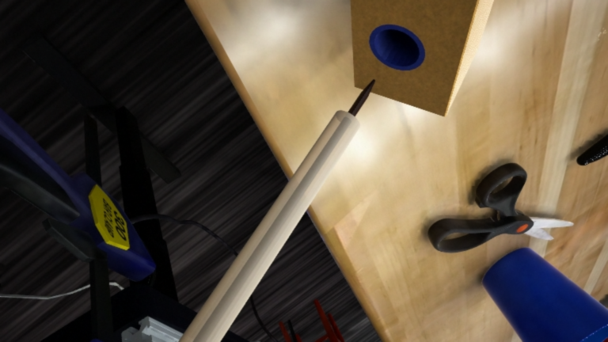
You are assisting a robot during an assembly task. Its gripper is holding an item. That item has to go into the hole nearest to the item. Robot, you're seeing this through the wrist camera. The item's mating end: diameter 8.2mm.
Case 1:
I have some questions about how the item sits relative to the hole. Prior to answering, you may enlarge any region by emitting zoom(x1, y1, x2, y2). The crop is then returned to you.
zoom(280, 0, 470, 190)
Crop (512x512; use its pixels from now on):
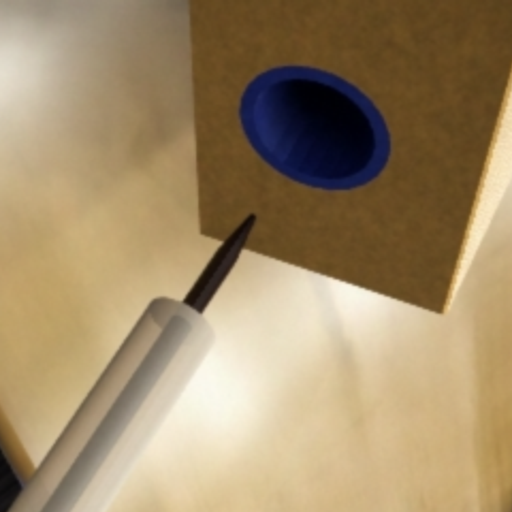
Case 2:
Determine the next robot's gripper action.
Tilt the item's back end 3 degrees right and 2 degrees closer to the camera, pivoting on its leading end. Shift the item 10 mm closer to the camera. Then guide it straight in.
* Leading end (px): (253, 216)
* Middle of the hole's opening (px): (312, 131)
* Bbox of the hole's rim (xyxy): [253, 78, 375, 179]
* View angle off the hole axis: 49 degrees
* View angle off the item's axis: 56 degrees
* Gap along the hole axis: 6 mm
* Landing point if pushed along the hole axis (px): (275, 178)
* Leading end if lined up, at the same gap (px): (289, 171)
